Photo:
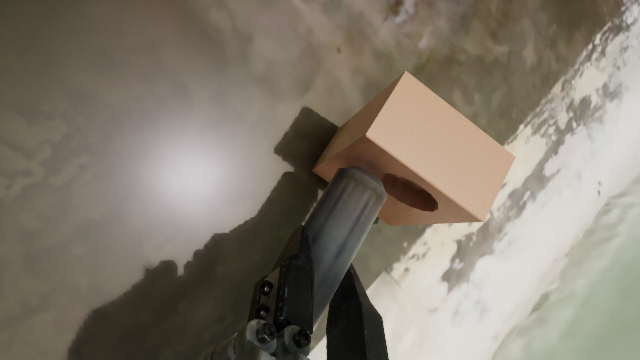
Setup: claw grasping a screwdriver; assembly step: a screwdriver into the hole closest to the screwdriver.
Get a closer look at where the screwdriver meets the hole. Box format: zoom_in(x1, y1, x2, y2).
zoom_in(260, 100, 490, 330)
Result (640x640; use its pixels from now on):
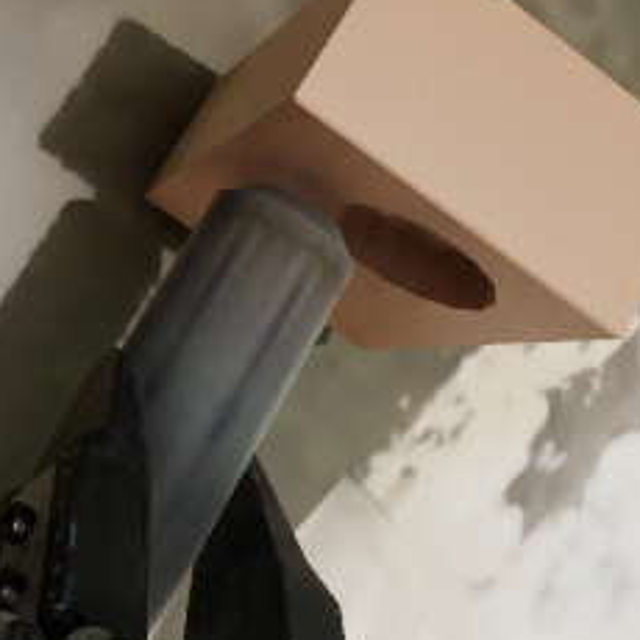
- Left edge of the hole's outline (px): (324, 211)
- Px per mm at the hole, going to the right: 6.0
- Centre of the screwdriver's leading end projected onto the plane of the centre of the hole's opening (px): (302, 202)
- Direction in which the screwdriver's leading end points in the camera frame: [0.52, -0.81, 0.26]
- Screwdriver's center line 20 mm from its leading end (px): (237, 310)
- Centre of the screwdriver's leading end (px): (295, 214)
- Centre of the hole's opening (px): (407, 258)
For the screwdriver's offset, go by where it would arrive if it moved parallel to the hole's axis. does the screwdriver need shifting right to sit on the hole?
yes
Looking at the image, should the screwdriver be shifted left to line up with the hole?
No
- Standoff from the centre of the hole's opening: 2.6 mm
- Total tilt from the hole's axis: 0 deg
